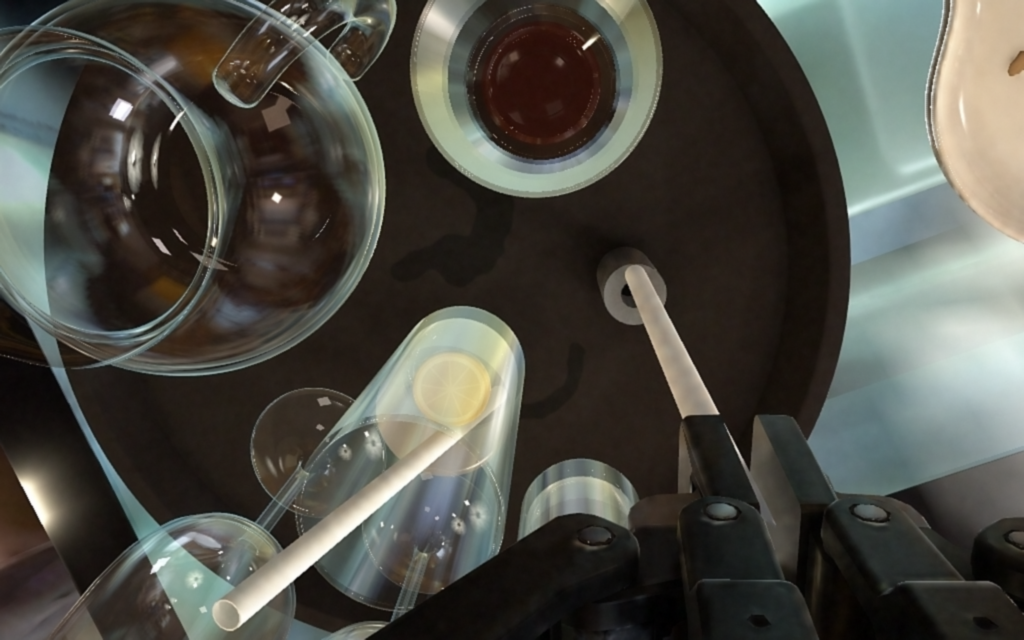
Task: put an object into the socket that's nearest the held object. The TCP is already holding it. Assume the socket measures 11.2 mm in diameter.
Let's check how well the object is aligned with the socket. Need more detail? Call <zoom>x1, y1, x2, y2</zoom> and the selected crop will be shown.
<zoom>560, 190, 680, 310</zoom>
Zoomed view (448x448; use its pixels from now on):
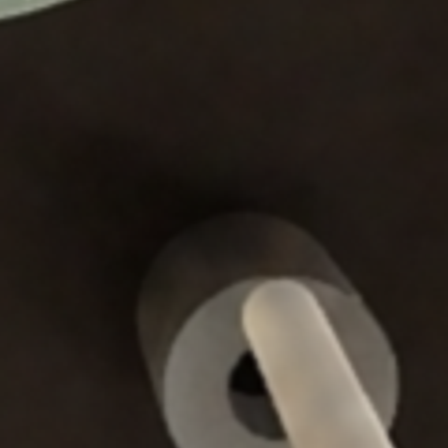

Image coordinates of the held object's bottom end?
[280, 316]

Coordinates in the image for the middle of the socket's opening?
[279, 389]

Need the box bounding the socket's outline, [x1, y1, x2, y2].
[227, 338, 331, 440]

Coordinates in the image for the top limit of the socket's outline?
[281, 338]

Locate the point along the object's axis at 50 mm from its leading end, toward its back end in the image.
[337, 439]

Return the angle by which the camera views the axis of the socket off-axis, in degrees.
12 deg

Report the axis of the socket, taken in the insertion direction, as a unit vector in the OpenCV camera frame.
[0.04, -0.22, 0.98]

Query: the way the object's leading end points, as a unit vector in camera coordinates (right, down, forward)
[0.03, -0.27, 0.96]

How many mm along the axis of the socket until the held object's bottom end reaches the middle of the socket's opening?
Unclear when looking along the axis: roughly 1 to 37 mm. A side view would help.

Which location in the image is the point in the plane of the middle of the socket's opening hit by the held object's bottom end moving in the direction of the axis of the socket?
[274, 305]

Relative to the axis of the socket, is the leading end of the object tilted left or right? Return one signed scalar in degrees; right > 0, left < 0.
0

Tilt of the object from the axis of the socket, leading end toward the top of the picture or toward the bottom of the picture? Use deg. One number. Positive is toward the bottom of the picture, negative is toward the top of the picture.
-3

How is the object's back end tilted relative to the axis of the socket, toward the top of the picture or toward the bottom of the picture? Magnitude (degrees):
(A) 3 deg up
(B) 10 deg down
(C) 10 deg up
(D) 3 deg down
D

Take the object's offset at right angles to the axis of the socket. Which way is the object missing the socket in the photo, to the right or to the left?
It's missing it to the left.

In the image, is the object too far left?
Yes

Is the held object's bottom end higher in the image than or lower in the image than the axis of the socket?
Higher

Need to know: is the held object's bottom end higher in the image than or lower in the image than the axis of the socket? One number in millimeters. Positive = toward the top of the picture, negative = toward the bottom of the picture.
9

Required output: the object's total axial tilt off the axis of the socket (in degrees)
3 deg
